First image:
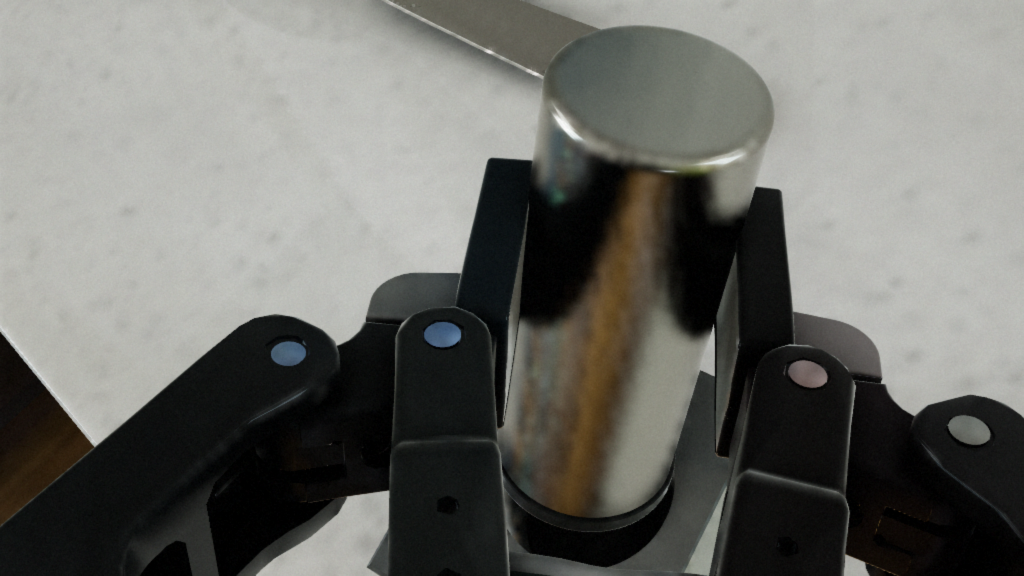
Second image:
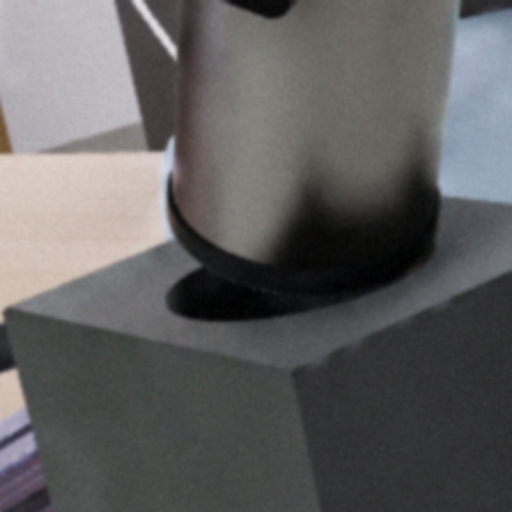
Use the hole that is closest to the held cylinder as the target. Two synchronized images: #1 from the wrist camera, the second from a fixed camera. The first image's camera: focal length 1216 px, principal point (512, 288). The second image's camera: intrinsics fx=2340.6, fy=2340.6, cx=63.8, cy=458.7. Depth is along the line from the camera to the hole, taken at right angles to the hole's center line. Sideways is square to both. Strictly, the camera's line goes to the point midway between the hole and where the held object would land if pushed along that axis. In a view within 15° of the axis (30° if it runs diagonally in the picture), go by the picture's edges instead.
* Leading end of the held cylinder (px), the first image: (582, 455)
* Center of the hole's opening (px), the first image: (583, 478)
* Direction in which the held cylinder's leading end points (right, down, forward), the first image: [-0.09, 0.70, 0.71]
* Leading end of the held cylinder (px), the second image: (301, 213)
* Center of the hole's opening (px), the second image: (298, 272)
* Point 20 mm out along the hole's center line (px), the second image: (265, 114)
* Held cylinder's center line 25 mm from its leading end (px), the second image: (315, 34)
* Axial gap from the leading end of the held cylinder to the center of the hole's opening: 7.5 mm
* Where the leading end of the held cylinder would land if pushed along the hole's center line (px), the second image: (314, 272)
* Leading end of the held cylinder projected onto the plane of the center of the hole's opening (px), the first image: (586, 466)

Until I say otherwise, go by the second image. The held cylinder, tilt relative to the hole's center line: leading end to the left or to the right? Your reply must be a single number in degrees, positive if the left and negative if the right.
13

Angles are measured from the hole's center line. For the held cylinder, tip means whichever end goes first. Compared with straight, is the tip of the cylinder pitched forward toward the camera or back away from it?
The tip is pitched back away from the camera.

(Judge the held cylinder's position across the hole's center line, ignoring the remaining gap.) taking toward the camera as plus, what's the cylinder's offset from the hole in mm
+1.6 mm

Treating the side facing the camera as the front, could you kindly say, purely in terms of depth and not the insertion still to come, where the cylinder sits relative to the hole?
In front of it
